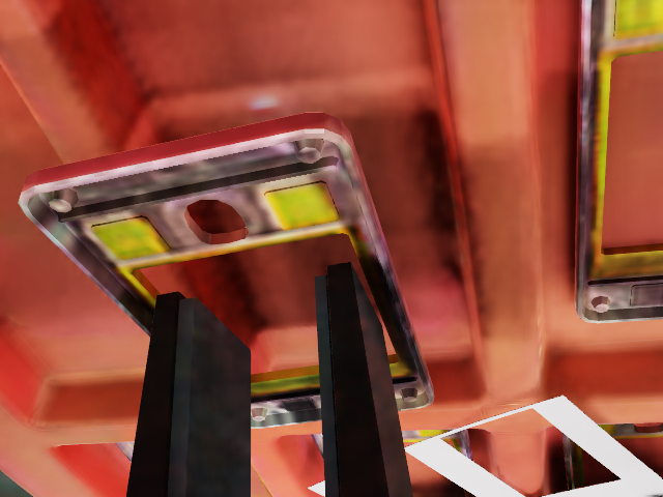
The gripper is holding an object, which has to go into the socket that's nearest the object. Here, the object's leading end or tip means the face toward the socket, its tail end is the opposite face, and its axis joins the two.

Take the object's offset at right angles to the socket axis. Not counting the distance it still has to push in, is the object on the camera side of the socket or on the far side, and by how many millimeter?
On the far side, 3.2 mm.

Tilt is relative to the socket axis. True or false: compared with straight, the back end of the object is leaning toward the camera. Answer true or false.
false

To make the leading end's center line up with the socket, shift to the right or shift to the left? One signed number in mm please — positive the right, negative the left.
3.8

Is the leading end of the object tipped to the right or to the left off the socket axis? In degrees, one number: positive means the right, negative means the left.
-9

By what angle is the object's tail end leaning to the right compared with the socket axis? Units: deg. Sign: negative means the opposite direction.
9
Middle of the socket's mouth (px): (309, 241)
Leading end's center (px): (277, 306)
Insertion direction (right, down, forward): [0.11, -0.70, 0.70]
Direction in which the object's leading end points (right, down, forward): [-0.03, -0.81, 0.59]
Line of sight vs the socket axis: 45 deg
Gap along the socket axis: 16.0 mm
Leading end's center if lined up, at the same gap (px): (298, 300)
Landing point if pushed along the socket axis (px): (289, 248)
